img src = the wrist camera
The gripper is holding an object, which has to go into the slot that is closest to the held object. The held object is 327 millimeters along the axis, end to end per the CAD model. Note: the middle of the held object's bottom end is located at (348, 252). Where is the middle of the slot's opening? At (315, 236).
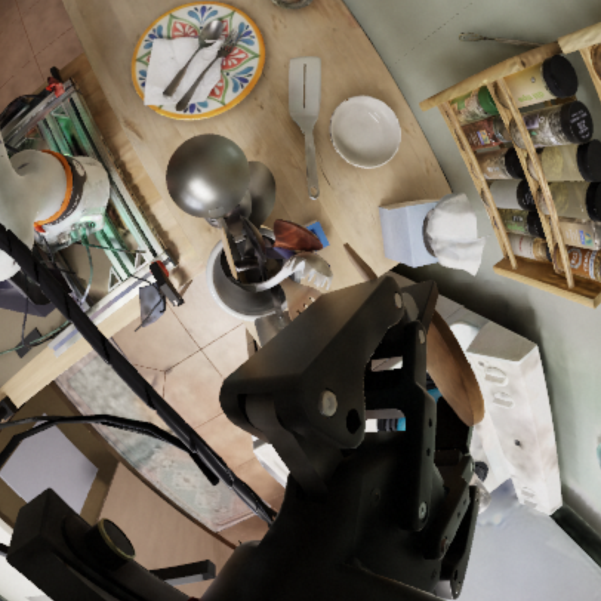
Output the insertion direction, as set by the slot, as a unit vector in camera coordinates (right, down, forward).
[-0.22, -0.20, 0.95]
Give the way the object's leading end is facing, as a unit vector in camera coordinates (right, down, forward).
[-0.10, -0.25, 0.96]
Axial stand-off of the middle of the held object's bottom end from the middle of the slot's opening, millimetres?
Unclear when looking along the axis: roughly 208 to 274 mm. A look from the side would help.
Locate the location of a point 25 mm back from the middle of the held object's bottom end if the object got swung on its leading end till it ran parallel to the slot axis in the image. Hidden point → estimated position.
(354, 254)
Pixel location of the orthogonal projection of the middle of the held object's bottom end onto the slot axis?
(349, 253)
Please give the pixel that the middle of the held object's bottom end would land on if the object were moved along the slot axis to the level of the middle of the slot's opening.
(314, 235)
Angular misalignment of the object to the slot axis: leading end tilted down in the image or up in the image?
Up
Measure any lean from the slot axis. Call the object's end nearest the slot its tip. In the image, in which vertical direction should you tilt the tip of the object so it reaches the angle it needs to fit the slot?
Down
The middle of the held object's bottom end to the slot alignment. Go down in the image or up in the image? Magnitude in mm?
Can't tell exactly from this view: probably between 7.0 mm up and 5.0 mm down. A closer look or another angle would help.
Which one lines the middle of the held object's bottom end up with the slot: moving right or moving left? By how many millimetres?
Hard to tell from this view: probably between 4.0 mm left and 9.0 mm right. A closer look or another angle would help.
